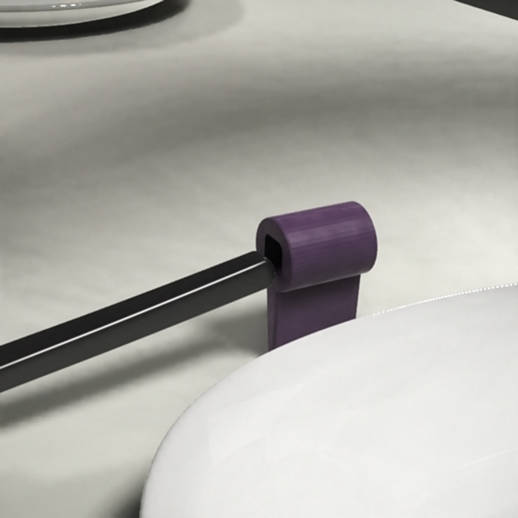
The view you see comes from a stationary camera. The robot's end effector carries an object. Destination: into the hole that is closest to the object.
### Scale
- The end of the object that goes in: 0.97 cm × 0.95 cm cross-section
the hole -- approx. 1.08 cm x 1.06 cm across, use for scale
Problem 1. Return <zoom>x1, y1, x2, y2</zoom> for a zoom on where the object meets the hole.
<zoom>160, 180, 330, 350</zoom>
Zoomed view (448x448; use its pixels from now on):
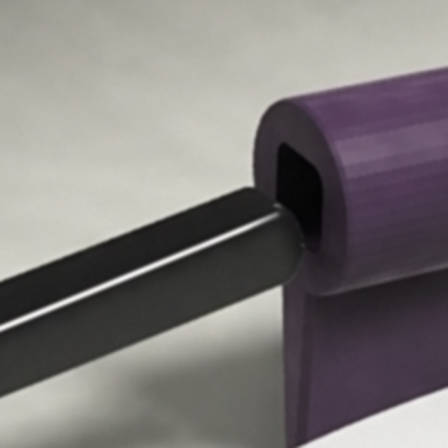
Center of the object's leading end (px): (287, 226)
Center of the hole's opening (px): (298, 198)
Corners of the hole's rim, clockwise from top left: (277, 135), (323, 172), (320, 261), (275, 222)
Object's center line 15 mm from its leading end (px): (169, 272)
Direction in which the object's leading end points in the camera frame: [0.85, -0.33, 0.41]
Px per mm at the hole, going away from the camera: 4.0
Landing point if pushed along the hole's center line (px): (304, 222)
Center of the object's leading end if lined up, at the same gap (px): (281, 201)

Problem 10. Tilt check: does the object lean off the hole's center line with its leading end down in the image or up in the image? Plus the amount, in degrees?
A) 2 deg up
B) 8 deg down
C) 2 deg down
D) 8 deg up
D

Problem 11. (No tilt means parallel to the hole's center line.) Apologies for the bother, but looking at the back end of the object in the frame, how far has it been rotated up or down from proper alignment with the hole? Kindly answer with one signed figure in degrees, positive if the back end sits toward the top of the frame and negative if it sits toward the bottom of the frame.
-8°

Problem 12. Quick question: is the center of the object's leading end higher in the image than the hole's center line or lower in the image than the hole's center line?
Lower

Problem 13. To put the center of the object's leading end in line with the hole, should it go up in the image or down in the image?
Up

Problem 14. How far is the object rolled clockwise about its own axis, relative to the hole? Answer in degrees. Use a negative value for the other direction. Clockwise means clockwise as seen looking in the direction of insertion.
-2

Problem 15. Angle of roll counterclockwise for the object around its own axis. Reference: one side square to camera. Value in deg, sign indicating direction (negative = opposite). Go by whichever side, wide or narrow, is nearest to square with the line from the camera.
-32
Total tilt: 8 deg
